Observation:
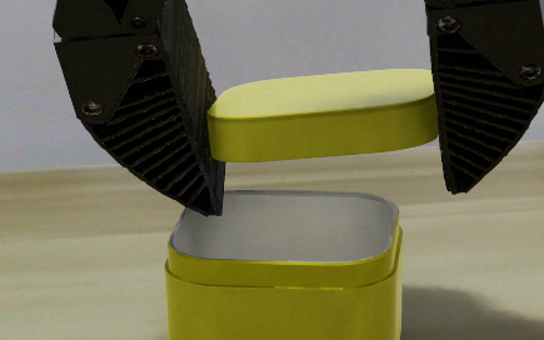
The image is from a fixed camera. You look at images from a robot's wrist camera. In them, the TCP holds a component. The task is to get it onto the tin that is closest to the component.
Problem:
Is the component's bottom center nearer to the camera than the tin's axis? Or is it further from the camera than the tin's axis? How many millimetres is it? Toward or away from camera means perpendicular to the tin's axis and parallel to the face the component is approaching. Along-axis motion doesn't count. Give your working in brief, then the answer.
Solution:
Bottom at [329, 135], tin at [286, 224]
Gap along the axis ≈ 15.8 mm
Pushed straight on, it lands at [329, 195]
Its miss has a component of 27.8 px further from the camera
Scale that way ≈ 1.32 px/mm
Offset = 27.8 / 1.32 = 21.1 mm
=> 21.1 mm further
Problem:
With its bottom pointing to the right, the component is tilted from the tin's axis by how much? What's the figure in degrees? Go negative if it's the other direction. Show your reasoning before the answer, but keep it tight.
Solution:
Bottom at [329, 135]
10 mm back along its center line: [325, 95]
If it were straight, that would be at [328, 96]
The difference has a component of 3.7 px to the left
At about 4.06 px/mm, that's 3.7 / 4.06 = 0.9 mm
Its upper end leans asin(0.9 / 10) = 5° that way, so its bottom points to the right
=> +5
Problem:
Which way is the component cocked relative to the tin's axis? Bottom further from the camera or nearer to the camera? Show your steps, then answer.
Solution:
If it were straight, the component would be seen about 73° from end-on
It's seen about 79° from end-on
Its upper end leans 79 - 73 = 6° further from the camera, so its bottom points nearer to the camera
=> Nearer
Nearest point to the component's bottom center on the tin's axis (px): [285, 161]
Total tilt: 8°
